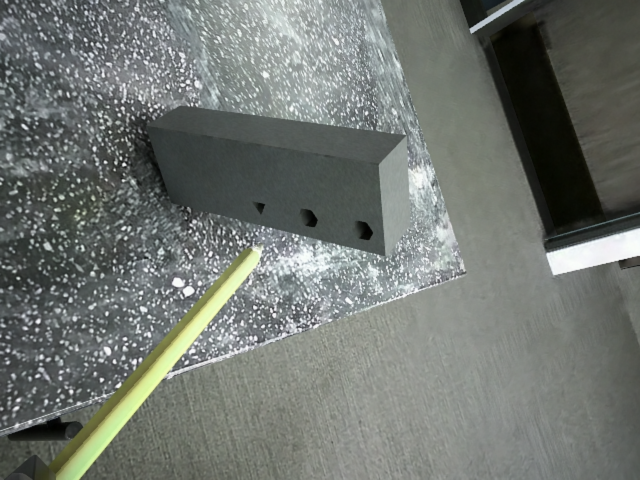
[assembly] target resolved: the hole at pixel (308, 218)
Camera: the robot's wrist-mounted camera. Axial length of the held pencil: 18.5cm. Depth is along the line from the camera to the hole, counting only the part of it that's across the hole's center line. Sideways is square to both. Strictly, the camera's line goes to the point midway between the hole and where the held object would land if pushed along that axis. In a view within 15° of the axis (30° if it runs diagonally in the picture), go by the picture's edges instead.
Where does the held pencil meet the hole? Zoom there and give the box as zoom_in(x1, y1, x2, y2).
zoom_in(170, 170, 350, 350)
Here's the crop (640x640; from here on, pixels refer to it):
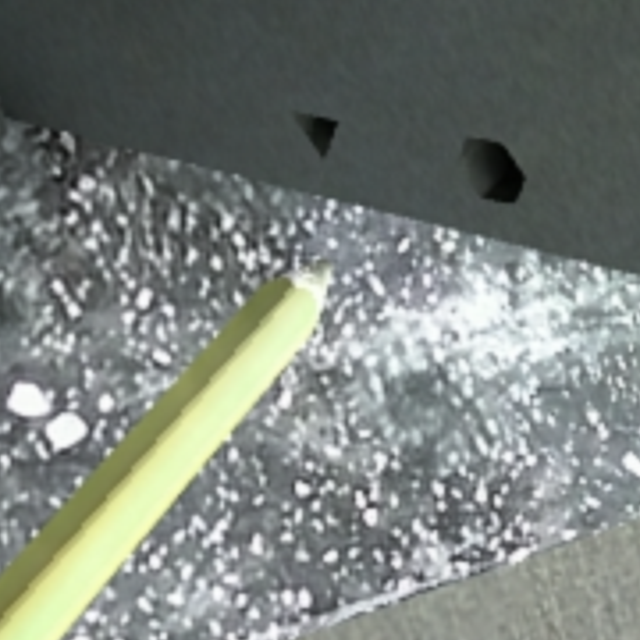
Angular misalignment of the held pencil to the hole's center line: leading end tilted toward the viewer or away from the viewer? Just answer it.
away
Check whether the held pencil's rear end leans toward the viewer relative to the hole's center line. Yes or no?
yes
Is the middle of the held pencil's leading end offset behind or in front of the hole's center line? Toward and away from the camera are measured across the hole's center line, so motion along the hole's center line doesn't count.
behind
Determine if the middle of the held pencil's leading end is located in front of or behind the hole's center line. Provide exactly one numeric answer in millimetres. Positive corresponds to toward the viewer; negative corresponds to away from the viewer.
-8.6
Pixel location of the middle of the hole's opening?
(490, 170)
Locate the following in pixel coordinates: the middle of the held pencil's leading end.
(325, 265)
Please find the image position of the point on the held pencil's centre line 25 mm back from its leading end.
(233, 370)
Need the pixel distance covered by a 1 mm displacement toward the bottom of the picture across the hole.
8.0
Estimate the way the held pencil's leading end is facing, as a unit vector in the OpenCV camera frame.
[0.32, -0.46, 0.83]
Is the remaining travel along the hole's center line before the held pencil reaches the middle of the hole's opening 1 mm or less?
no
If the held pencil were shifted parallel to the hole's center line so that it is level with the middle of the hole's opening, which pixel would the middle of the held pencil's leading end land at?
(425, 168)
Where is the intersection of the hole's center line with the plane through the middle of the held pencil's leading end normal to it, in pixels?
(391, 270)
